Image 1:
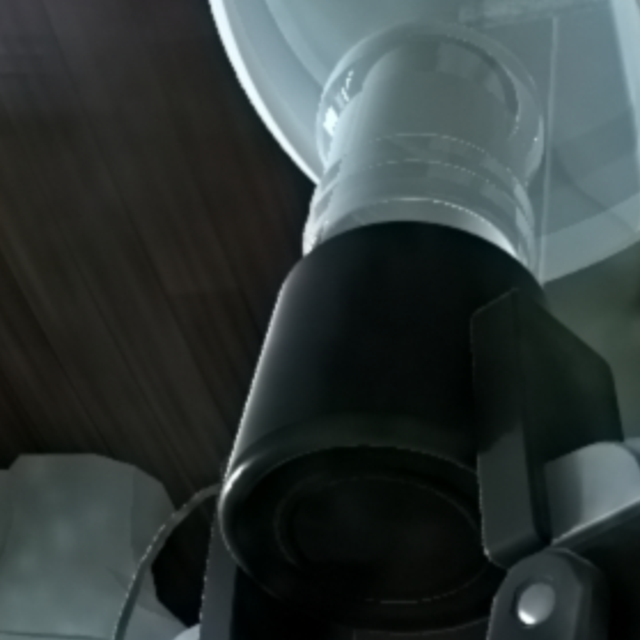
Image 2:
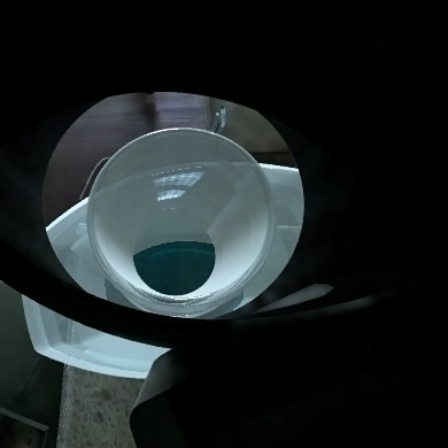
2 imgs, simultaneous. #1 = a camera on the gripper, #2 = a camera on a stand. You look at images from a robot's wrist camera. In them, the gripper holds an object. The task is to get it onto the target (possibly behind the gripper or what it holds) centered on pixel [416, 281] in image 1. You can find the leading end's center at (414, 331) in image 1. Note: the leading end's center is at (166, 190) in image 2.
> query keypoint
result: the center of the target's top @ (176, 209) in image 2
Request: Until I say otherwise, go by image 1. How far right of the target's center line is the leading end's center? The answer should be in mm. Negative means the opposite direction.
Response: +0.4
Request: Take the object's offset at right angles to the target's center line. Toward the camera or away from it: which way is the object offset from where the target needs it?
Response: Away
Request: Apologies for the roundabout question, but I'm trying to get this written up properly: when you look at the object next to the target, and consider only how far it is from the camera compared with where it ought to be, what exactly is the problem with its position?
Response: It's too far from the camera
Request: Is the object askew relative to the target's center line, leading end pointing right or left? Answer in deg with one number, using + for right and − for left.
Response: +2
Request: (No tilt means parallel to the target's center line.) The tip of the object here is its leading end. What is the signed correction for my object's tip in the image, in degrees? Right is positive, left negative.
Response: -2°
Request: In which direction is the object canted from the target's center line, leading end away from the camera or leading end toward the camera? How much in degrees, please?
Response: away, 4 degrees
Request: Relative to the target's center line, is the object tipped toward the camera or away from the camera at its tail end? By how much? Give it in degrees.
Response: toward, 4 degrees
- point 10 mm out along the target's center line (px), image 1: (412, 327)
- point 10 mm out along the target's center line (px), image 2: (177, 188)
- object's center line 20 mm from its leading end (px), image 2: (179, 106)
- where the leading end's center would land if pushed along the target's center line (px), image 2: (167, 209)
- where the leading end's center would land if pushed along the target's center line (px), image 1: (418, 289)
